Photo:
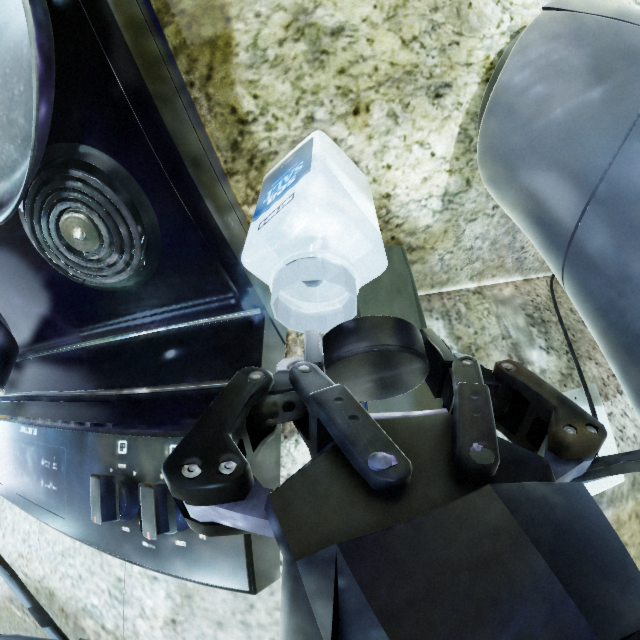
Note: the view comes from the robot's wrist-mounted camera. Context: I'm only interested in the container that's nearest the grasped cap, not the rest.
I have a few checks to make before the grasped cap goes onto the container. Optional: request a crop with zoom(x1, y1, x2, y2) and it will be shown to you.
zoom(220, 110, 560, 450)
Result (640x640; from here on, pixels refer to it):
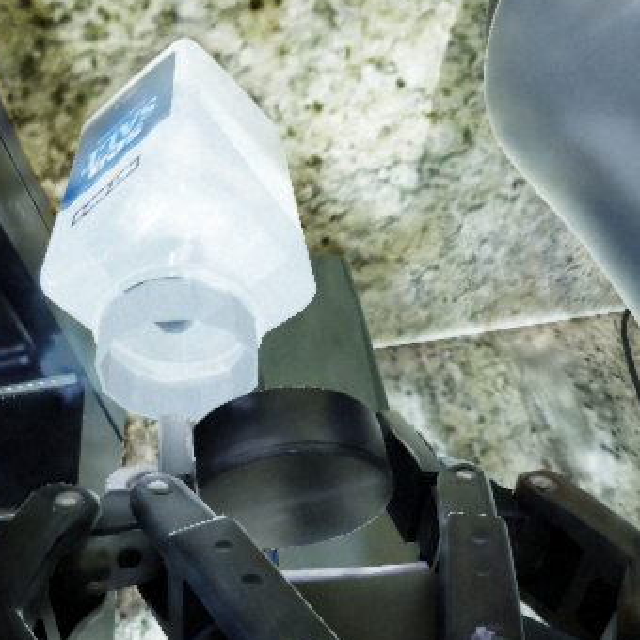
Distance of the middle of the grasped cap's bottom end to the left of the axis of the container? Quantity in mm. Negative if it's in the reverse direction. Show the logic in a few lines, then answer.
Leading end at (284, 447), container at (177, 374)
Gap along the axis ≈ 25.5 mm
Pushed straight on, it lands at (275, 376)
Its miss has a component of 97.7 px to the right
Scale that way ≈ 3.32 px/mm
Offset = 97.7 / 3.32 = 29.4 mm
=> -29.4
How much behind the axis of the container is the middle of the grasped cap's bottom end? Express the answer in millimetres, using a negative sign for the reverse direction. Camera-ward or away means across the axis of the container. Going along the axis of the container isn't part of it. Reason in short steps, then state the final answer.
Leading end at (284, 447), container at (177, 374)
Gap along the axis ≈ 25.5 mm
Pushed straight on, it lands at (275, 376)
Its miss has a component of 8.1 px away from the viewer
Scale that way ≈ 2.14 px/mm
Offset = 8.1 / 2.14 = 3.8 mm
=> 3.8
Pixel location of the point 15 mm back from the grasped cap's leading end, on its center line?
(289, 494)
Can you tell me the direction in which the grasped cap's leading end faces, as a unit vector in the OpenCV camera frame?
[-0.01, -0.79, 0.61]
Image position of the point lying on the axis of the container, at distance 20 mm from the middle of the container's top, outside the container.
(177, 429)
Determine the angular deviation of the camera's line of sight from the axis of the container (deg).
50°
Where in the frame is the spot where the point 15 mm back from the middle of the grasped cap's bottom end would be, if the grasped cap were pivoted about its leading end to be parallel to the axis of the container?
(289, 494)
